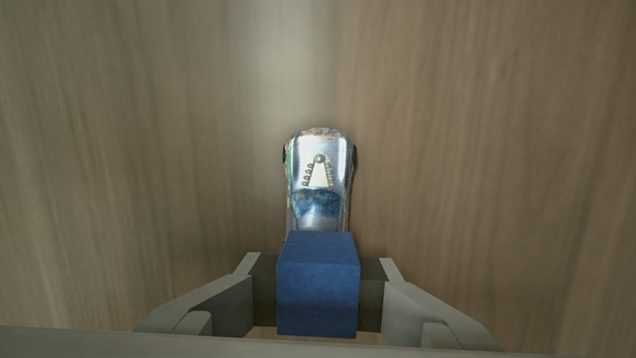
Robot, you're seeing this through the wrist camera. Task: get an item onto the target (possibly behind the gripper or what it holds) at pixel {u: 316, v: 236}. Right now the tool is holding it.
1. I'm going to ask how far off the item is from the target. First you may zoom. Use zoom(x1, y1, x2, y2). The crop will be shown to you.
zoom(220, 160, 390, 330)
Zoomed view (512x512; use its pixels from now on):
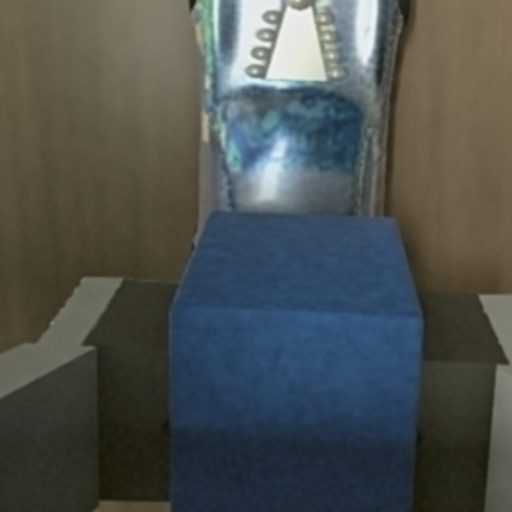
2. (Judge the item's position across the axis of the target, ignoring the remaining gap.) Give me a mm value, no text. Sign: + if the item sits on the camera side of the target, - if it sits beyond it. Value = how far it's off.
-6
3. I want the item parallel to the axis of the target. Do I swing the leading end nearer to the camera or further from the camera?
nearer
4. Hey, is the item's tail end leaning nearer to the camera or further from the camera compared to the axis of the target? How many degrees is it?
2° nearer
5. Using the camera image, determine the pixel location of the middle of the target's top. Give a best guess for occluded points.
x=289, y=229
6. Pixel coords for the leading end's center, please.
x=299, y=299
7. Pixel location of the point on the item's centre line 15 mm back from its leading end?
x=295, y=367
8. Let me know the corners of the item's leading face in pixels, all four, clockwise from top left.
x=208, y=208, x=396, y=216, x=386, y=386, x=207, y=378
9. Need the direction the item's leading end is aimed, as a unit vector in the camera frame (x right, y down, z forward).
[0.03, -0.17, 0.98]
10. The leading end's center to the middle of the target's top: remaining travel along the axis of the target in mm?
8 mm
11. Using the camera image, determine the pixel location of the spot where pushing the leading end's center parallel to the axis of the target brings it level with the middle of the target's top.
x=301, y=268
